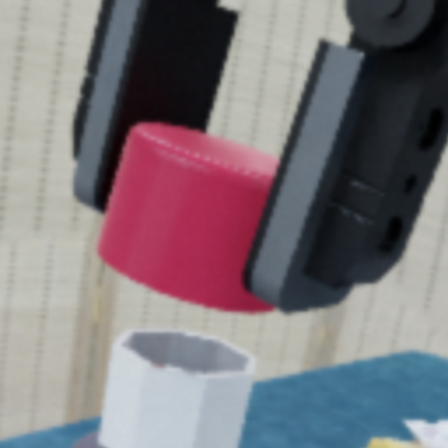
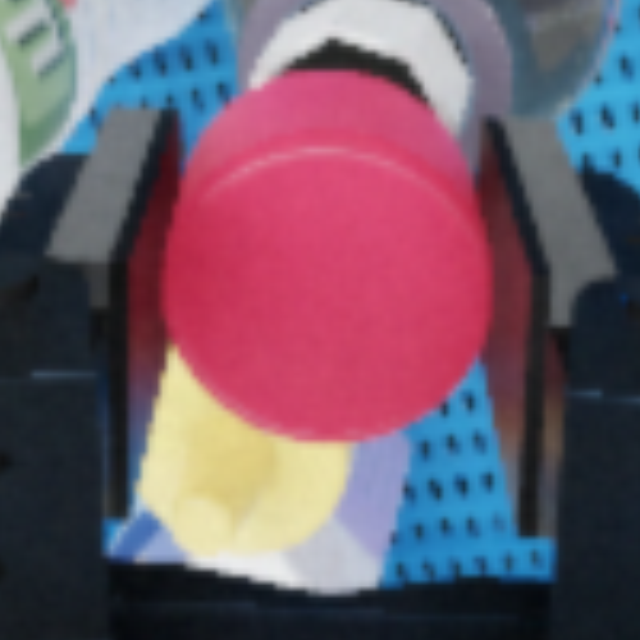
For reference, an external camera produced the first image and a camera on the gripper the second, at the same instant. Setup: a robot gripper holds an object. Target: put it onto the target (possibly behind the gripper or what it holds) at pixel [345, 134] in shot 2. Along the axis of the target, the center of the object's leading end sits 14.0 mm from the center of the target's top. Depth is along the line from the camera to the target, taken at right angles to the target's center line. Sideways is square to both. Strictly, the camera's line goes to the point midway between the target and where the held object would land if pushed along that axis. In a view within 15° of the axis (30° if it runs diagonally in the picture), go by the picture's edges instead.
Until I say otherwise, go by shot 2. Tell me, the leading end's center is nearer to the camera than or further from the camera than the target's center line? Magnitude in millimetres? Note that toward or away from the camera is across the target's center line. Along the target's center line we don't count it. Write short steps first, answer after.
Shot 2: leading end at (326, 212), target at (345, 134)
Shot 1: leading end at (189, 271), target at (187, 351)
Let g be the gap along the axis, d the offset away from shot 2's camera, and s the offset to the right in shot 2
s ≈ 1.5 mm
In shot 2 it looks 8.0 mm out along the axis: 0.36 g + 0.93 d - 0.01 s = 8.0
In shot 1 it looks 12.5 mm out along the axis: 0.96 g - 0.16 d - 0.24 s = 12.5
Solving: g = 13.9 mm, d = 3.2 mm
Answer: Further, 3.2 mm
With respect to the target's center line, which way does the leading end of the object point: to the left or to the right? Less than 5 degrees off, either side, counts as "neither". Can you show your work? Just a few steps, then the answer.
Leading end at (326, 212)
20 mm back along its center line: (326, 296)
If it were straight, that would be at (291, 295)
The difference has a component of 32.8 px to the right
At about 11.25 px/mm, that's 32.8 / 11.25 = 2.9 mm
Its back end leans asin(2.9 / 20) = 8° that way, so its leading end points to the left
Answer: Left
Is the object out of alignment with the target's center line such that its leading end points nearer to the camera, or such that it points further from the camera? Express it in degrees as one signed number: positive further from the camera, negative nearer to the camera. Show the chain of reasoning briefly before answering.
Leading end at (326, 212)
20 mm back along its center line: (326, 296)
If it were straight, that would be at (291, 295)
The difference has a component of 13.5 px nearer to the camera
At about 10.23 px/mm, that's 13.5 / 10.23 = 1.3 mm
Its back end leans asin(1.3 / 20) = 4° that way, so its leading end points further from the camera
Answer: 4
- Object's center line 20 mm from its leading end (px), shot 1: (228, 152)
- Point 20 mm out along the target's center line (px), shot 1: (208, 233)
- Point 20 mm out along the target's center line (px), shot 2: (315, 201)
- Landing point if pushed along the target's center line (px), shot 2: (347, 164)
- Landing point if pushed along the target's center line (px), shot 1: (174, 354)
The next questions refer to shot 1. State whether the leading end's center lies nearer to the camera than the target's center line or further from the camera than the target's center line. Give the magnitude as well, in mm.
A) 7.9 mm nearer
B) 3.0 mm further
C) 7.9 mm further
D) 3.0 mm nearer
D
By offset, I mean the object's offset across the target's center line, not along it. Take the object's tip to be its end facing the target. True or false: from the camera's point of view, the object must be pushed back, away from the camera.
True
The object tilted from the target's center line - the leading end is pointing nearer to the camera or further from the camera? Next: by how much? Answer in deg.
Further, 5 degrees
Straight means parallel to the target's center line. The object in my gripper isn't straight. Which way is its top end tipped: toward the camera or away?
Toward the camera.
